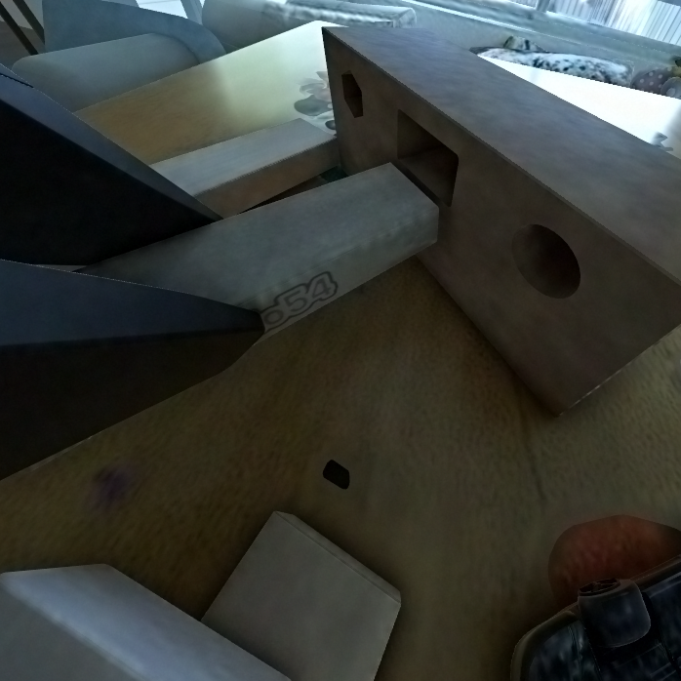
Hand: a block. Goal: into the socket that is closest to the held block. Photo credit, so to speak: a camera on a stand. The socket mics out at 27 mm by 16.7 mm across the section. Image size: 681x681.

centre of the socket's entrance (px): (423, 157)
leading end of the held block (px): (413, 201)
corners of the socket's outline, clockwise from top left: (397, 107), (459, 156), (450, 209), (397, 158)
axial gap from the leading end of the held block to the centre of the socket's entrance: 0.31 cm
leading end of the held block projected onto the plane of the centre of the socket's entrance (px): (422, 197)
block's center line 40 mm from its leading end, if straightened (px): (254, 263)

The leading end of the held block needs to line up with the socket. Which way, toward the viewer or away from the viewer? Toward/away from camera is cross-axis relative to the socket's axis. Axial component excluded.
toward

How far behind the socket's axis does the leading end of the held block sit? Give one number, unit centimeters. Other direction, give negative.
0.91

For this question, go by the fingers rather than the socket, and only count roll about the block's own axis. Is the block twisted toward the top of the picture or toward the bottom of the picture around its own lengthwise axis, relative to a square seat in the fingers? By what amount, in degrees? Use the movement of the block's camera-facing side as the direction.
up, 0.2 degrees

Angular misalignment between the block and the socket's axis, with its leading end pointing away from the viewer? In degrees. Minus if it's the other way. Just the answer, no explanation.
-1.7

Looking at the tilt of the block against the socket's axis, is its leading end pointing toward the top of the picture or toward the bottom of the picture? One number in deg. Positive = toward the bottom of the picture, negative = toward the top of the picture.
-2.7

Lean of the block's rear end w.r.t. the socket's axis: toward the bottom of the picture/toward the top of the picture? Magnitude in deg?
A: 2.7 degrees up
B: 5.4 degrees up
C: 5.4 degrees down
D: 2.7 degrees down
D

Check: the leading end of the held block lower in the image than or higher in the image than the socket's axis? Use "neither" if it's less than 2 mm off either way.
lower
